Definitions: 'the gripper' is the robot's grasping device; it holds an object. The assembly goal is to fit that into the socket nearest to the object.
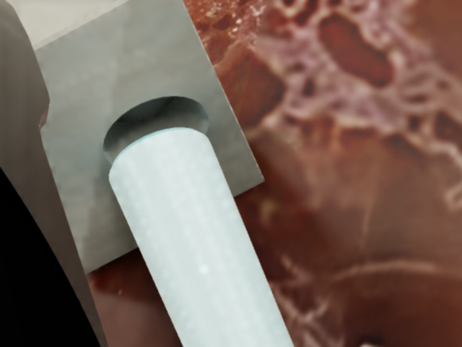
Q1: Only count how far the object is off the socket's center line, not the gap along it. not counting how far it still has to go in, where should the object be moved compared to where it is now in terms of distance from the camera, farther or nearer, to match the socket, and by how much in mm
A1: nearer, 2.5 mm
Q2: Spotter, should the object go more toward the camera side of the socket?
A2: Yes
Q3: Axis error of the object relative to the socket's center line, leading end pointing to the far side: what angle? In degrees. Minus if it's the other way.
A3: -6
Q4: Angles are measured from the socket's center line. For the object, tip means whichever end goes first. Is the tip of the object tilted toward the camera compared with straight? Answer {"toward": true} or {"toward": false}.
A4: {"toward": true}
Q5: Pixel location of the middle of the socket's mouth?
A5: [157, 136]
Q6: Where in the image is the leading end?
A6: [157, 154]
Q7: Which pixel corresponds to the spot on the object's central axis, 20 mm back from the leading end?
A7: [185, 219]
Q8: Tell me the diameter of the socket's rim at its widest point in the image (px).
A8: 111
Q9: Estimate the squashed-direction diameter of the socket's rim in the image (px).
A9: 68
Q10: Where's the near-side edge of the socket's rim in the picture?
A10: [143, 102]
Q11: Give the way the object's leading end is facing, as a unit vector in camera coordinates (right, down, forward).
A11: [-0.40, -0.81, 0.42]
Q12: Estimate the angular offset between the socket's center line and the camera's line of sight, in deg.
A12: 52
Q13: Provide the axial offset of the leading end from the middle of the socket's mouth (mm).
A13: 3.2
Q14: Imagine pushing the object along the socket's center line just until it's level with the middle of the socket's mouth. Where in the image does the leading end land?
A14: [153, 144]
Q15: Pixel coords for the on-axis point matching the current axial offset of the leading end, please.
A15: [161, 145]
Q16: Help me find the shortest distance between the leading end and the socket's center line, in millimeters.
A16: 3.2
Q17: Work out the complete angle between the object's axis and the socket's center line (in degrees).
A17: 6
